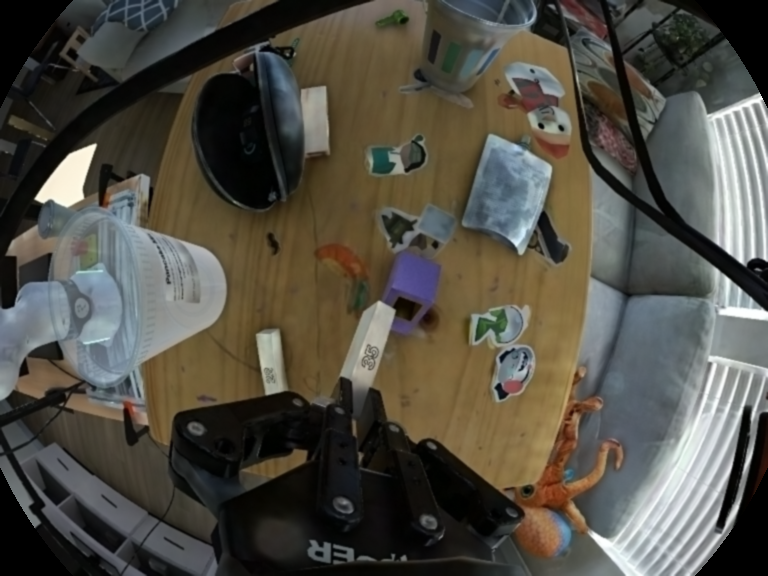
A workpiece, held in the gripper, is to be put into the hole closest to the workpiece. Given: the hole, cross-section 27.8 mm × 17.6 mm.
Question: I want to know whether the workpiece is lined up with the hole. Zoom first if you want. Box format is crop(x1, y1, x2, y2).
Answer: crop(330, 230, 500, 400)
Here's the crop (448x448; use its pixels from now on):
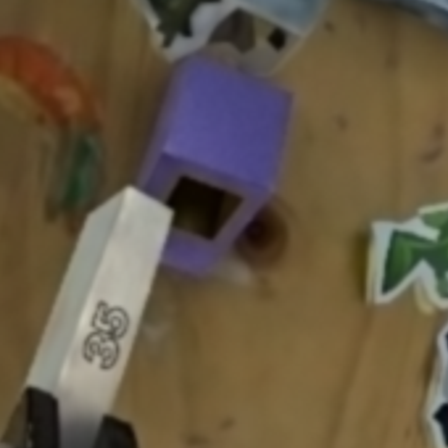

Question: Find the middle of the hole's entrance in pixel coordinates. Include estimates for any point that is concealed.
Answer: (198, 209)

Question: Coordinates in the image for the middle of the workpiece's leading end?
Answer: (130, 212)

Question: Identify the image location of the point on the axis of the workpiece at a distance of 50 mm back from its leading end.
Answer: (67, 392)

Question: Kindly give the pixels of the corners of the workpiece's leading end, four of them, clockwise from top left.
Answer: (87, 213), (128, 184), (175, 210), (131, 237)

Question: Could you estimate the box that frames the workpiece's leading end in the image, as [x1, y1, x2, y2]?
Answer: [87, 184, 175, 237]

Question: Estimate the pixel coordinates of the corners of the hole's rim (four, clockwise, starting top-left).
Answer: (181, 174), (245, 197), (212, 240), (155, 220)

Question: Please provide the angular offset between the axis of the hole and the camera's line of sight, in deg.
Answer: 60°

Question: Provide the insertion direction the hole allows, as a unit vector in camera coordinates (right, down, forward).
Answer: [0.26, -0.80, 0.54]

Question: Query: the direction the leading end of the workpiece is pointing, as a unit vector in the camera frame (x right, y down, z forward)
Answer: [0.28, -0.80, 0.53]

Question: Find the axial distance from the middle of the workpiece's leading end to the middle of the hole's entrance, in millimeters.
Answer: 10.8 mm

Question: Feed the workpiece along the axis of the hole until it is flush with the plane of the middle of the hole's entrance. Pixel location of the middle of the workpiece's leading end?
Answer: (141, 178)

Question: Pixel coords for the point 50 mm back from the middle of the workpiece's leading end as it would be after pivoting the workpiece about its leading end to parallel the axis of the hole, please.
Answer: (71, 392)

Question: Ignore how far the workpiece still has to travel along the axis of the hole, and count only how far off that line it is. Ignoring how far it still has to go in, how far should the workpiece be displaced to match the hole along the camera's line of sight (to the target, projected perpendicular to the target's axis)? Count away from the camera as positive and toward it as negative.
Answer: +7.5 mm

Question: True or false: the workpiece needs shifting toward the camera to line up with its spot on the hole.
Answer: False

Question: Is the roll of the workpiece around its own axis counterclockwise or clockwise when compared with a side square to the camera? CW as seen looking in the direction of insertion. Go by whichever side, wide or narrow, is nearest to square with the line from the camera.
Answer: Clockwise

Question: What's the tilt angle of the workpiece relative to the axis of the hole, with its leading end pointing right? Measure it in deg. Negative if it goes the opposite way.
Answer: 1

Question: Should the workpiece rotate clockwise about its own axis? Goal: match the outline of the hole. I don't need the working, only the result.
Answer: No

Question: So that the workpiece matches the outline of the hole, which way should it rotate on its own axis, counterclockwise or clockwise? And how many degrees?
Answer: Counterclockwise, 16°
